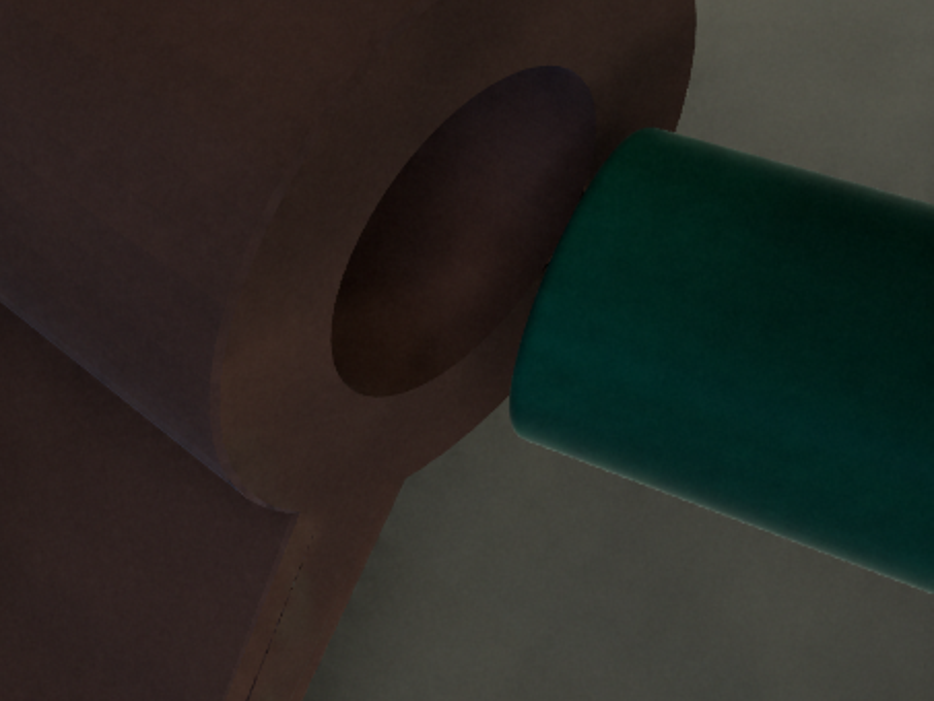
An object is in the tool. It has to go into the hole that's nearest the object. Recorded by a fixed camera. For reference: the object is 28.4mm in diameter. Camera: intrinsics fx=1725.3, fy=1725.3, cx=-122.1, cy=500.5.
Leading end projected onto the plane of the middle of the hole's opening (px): x=513, y=245
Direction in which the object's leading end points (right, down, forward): [-0.78, -0.38, 0.50]
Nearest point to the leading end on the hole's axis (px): x=532, y=280

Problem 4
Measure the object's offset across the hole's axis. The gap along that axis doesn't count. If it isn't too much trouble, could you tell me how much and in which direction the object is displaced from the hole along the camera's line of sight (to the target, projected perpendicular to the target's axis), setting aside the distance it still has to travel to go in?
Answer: 8.1 mm away from the camera

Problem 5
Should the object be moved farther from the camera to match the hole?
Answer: No
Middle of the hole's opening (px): x=466, y=239
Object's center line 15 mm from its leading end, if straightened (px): x=728, y=372
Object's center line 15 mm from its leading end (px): x=756, y=342

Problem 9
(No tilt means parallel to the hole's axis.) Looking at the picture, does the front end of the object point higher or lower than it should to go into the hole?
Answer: lower

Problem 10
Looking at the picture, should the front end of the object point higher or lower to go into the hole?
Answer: higher
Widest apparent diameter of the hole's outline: 386 px
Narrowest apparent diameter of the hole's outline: 173 px
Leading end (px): x=578, y=284

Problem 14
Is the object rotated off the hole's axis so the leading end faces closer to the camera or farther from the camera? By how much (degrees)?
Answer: 11° closer
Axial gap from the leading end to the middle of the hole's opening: 7.2 mm
